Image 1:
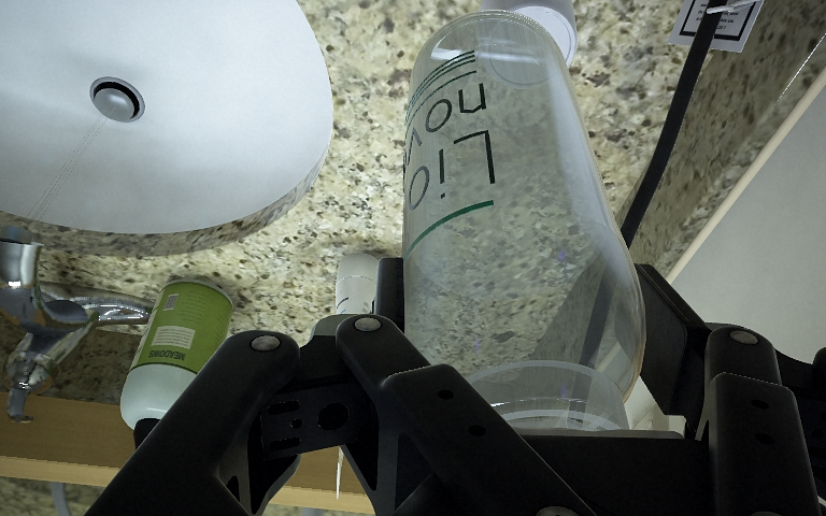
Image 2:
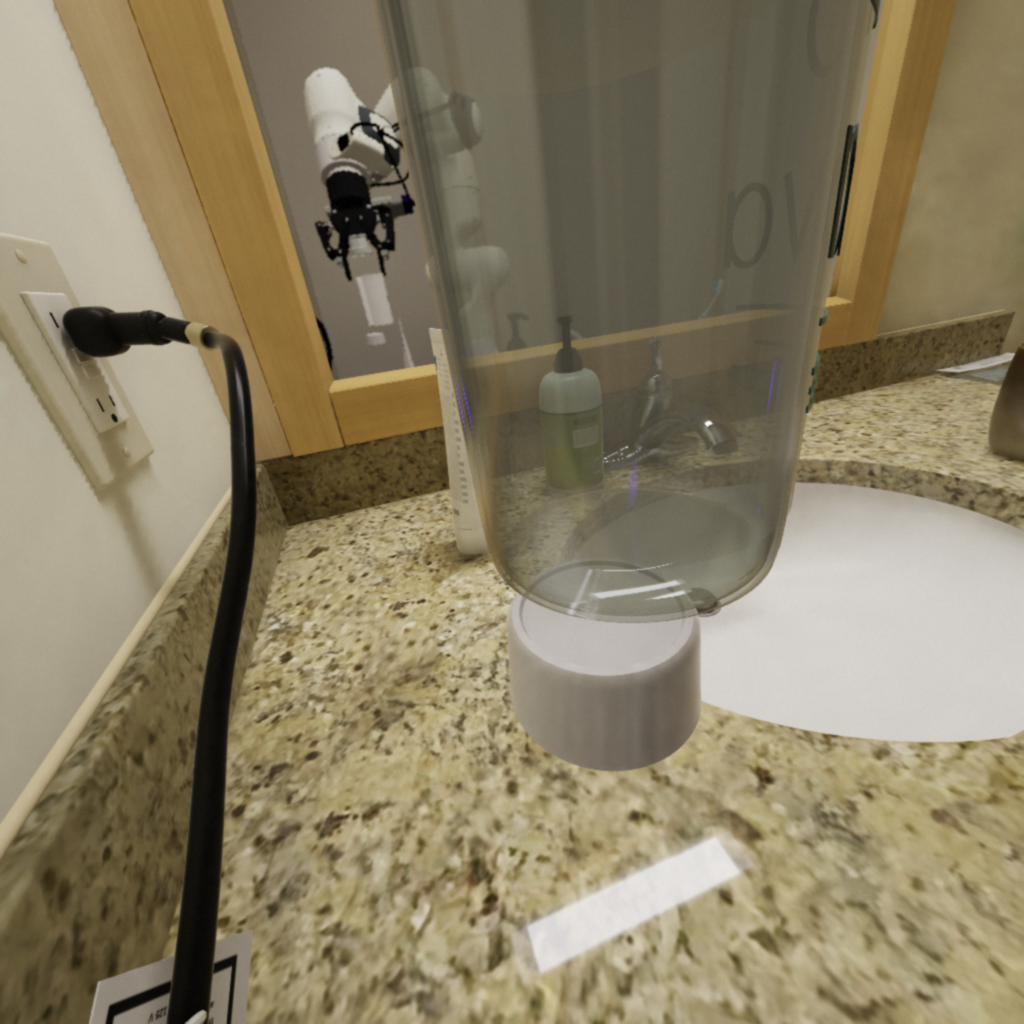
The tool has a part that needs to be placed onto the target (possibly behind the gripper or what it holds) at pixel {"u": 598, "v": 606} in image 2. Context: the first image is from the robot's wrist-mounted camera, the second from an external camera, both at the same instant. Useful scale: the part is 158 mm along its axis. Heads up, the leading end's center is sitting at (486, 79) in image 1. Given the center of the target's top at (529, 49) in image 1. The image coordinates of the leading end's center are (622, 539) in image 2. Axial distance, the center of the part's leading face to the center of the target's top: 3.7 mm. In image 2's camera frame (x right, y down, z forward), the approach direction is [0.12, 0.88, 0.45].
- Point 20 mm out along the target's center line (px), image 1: (536, 80)
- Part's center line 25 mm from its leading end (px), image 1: (492, 120)
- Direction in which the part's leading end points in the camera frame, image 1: [0.00, -0.74, 0.67]
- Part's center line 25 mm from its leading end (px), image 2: (618, 421)
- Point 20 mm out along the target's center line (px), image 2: (595, 507)
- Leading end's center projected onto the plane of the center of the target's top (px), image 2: (623, 554)
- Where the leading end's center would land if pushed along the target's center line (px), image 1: (486, 73)
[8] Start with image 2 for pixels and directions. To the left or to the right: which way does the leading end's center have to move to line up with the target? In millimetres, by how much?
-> 5 mm left
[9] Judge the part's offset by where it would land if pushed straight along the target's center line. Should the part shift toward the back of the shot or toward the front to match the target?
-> Toward the front
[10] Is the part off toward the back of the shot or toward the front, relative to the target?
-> Toward the back
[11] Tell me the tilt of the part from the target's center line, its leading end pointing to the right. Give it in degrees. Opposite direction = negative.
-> 1.5
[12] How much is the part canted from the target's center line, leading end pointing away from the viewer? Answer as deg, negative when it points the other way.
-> -0.4
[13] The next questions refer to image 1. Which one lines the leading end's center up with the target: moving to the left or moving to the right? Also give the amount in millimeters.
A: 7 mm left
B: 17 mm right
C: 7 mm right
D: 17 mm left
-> B
